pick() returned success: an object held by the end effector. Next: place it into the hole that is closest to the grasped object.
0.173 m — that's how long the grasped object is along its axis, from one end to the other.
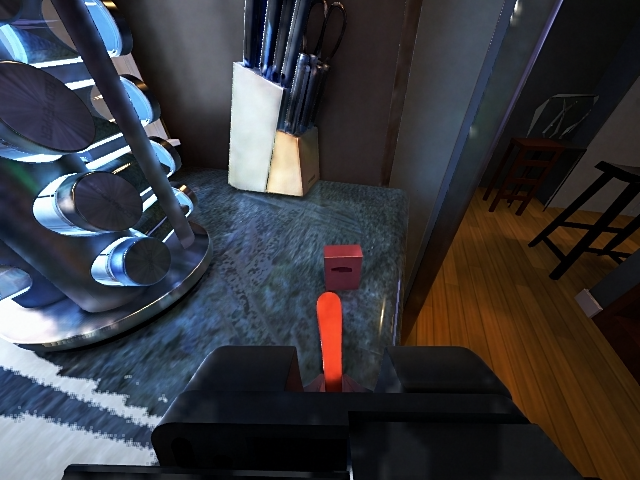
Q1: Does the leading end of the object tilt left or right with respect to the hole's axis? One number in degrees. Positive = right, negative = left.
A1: 0
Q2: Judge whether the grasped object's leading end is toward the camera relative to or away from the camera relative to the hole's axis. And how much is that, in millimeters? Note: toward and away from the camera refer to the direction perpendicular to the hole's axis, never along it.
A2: Away, 3.1 mm
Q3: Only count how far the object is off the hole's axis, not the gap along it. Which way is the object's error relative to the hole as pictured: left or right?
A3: Left
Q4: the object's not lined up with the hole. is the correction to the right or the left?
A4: to the right
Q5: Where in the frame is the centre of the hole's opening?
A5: [341, 269]
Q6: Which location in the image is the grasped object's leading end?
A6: [328, 293]
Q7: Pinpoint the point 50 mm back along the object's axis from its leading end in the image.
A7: [332, 346]
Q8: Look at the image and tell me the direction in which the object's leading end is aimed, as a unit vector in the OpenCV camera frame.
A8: [-0.02, -0.62, 0.79]
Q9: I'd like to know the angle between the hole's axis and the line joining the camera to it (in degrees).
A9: 46°
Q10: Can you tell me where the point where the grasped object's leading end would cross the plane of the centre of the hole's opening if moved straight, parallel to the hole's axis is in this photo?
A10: [327, 273]
